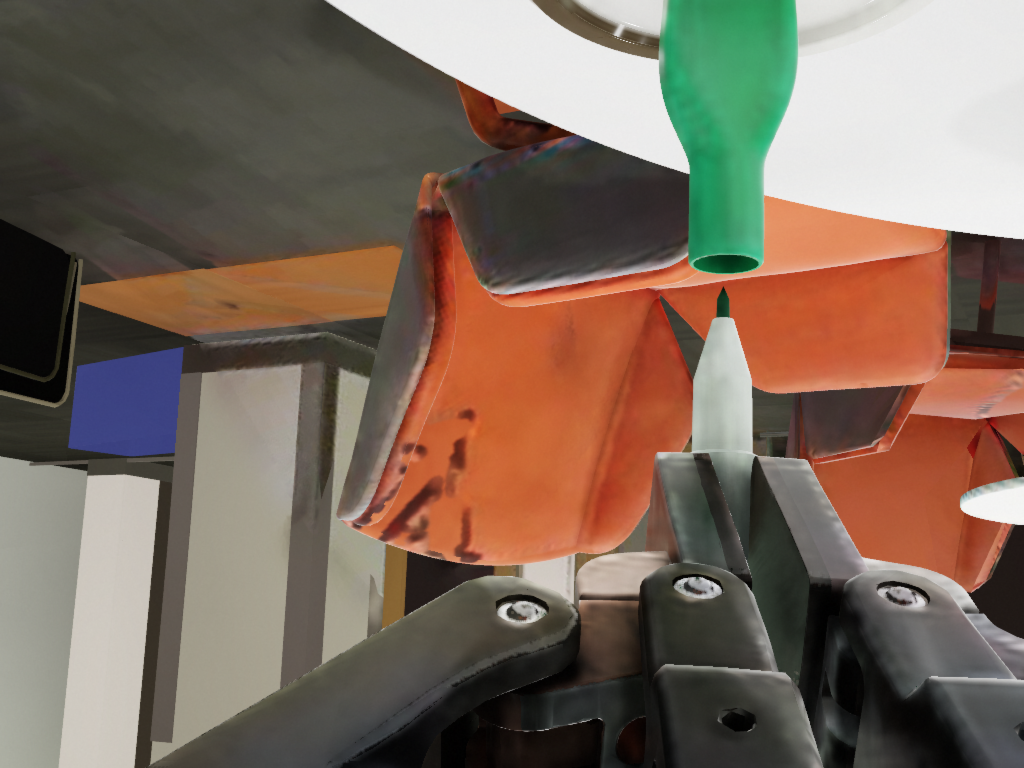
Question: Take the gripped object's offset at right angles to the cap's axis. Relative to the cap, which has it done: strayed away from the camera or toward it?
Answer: away

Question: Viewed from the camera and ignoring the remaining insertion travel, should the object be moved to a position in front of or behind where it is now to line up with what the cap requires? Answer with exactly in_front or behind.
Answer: in_front

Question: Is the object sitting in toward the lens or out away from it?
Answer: out
